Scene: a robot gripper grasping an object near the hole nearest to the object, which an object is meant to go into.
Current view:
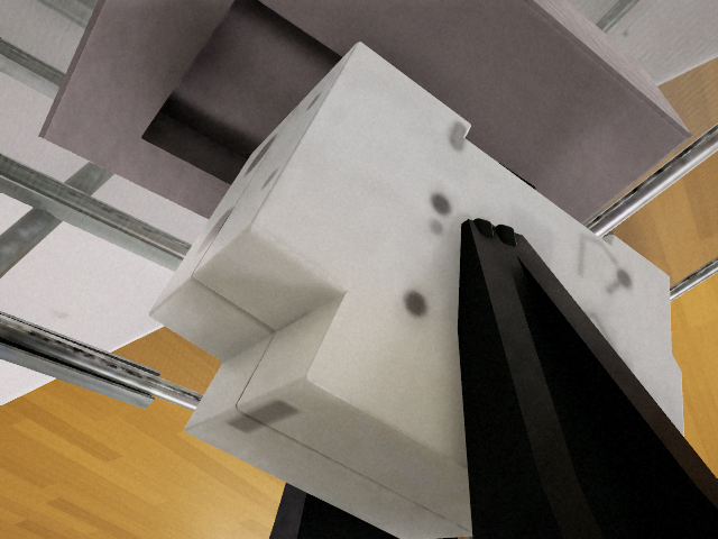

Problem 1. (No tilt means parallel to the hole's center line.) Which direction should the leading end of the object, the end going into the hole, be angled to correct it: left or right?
left

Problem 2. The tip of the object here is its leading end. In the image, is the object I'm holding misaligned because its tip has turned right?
Yes
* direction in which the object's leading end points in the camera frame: [0.25, -0.78, 0.57]
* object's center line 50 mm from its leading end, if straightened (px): (514, 475)

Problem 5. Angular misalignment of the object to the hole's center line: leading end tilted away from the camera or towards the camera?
towards
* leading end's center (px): (459, 211)
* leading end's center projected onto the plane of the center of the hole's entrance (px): (443, 135)

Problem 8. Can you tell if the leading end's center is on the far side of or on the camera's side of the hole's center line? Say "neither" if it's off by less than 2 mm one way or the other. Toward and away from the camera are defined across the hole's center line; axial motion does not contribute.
camera's side

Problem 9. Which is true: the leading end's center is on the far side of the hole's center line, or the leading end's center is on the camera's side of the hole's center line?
camera's side

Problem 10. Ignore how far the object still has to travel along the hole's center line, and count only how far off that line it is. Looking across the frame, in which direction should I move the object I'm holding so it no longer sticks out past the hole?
To the left.

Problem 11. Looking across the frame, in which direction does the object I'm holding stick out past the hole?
To the right.

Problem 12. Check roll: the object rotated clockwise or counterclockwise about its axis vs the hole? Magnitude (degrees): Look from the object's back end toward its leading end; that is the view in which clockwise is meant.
counterclockwise, 2°

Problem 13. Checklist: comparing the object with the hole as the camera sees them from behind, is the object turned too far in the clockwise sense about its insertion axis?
No

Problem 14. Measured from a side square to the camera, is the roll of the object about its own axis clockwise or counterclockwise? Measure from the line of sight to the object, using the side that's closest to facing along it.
clockwise
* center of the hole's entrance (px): (346, 164)
